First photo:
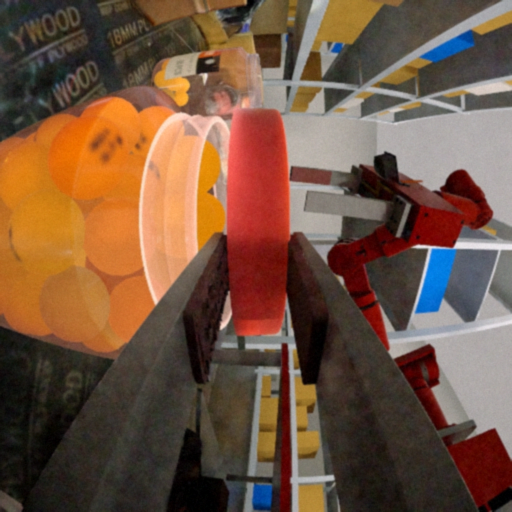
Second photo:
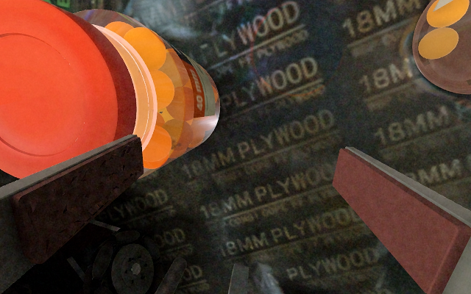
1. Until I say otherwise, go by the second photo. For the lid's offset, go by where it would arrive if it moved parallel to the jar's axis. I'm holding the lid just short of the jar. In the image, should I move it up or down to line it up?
down

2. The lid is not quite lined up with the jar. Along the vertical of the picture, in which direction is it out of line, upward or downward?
Upward

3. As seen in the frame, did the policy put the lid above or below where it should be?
Above

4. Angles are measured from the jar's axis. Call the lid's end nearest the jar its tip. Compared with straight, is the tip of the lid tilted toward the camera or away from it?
The tip is tilted 4° away from the camera.

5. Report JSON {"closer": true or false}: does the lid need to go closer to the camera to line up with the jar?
{"closer": true}

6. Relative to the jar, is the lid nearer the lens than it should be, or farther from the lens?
Farther

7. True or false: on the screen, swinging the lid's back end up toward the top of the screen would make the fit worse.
False

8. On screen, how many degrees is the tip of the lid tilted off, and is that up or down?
2°, up

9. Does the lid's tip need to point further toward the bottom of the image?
Yes
